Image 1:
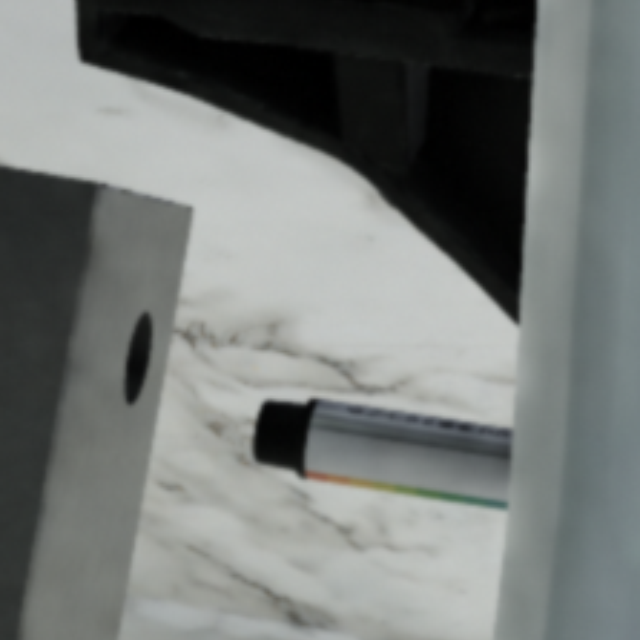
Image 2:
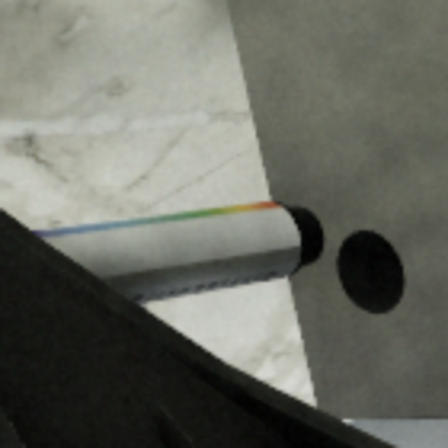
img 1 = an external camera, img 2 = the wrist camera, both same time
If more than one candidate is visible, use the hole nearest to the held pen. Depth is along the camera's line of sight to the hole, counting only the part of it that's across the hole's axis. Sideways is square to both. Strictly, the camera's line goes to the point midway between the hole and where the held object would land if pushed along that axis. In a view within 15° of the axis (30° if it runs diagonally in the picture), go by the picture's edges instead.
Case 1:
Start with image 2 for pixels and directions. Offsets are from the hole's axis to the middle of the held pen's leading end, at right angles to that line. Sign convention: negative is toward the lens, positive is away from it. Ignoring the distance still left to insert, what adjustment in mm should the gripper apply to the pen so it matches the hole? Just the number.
3.2
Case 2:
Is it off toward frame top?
Yes
